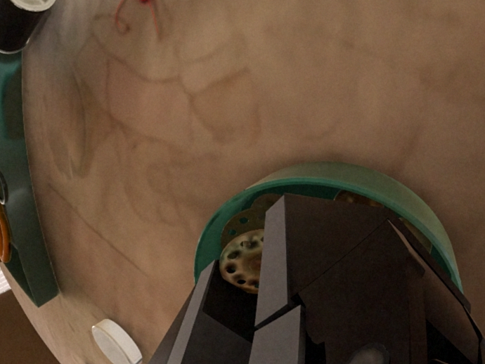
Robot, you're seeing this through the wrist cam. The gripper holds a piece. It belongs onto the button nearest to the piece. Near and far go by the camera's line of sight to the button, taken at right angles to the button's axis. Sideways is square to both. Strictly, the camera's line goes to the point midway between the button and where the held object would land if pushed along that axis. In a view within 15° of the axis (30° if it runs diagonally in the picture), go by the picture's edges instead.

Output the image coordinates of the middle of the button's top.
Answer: (273, 221)

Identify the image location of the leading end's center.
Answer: (258, 238)

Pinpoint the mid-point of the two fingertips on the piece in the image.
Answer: (278, 270)

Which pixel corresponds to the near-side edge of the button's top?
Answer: (291, 204)

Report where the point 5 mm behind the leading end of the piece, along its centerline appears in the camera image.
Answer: (260, 250)

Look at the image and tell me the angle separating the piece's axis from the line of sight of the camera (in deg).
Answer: 38 deg

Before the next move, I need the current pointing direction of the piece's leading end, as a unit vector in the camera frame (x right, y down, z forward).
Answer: [-0.03, -0.44, 0.90]

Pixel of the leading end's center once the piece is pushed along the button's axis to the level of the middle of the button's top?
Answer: (279, 218)

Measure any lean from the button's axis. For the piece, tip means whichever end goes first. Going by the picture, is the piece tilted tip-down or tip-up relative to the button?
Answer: tip-up

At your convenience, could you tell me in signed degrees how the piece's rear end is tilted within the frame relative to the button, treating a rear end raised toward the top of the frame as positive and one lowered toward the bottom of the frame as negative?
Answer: -29°

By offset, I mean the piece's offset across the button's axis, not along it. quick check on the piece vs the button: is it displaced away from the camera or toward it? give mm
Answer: toward the camera, 2.6 mm

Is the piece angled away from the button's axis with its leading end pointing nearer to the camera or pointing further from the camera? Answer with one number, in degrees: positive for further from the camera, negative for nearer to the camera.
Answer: +14

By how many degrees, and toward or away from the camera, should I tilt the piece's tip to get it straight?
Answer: 14 degrees, toward the camera.
